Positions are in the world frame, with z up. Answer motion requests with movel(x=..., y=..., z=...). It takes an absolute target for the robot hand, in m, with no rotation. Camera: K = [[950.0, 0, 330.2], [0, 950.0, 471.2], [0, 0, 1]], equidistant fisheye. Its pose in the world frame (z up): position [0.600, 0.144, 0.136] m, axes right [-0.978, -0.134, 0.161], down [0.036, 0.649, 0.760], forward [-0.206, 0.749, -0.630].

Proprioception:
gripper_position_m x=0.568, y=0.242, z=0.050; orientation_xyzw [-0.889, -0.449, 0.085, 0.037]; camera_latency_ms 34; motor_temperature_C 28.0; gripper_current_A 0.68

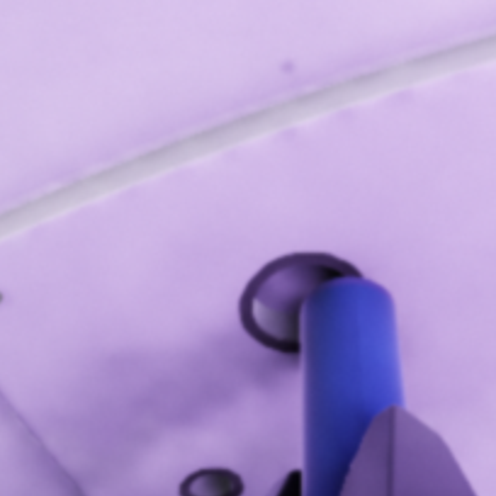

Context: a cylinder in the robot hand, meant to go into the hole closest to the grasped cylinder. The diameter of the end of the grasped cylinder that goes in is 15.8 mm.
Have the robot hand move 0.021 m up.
movel(x=0.568, y=0.242, z=0.071)
